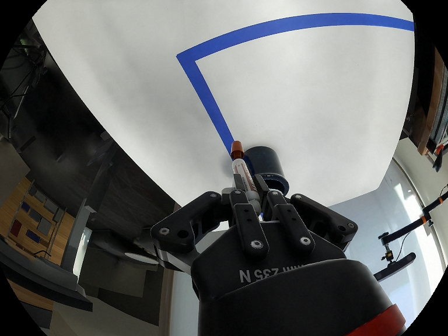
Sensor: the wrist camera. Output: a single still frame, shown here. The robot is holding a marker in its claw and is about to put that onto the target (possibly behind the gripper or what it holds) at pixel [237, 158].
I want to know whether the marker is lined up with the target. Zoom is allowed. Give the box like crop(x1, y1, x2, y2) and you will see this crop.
crop(200, 110, 300, 210)
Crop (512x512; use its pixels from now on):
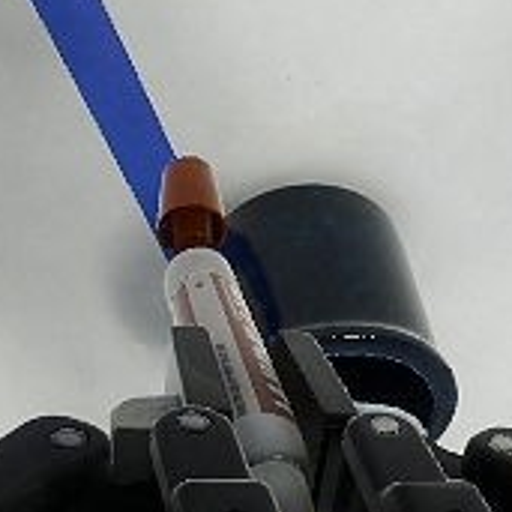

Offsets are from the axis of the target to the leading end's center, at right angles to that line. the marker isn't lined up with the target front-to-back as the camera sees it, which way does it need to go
forward, toward the camera

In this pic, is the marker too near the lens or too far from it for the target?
Too far

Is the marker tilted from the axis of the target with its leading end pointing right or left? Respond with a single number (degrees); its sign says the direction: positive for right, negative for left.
-6

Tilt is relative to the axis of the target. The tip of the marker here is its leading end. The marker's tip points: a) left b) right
a

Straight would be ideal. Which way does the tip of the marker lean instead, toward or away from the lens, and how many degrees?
Away from the lens, 23°

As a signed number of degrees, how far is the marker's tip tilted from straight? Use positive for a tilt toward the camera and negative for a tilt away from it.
-23°

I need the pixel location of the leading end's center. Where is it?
(197, 279)

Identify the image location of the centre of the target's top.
(193, 245)

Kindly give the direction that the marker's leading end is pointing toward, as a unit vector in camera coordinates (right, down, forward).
[-0.05, -0.40, 0.92]

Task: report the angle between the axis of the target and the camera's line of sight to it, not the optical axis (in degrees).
43 degrees

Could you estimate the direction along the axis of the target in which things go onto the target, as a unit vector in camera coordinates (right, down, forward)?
[0.01, -0.73, 0.69]

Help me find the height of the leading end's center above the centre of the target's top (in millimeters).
5.7 mm

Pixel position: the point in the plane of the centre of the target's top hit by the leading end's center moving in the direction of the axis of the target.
(196, 264)
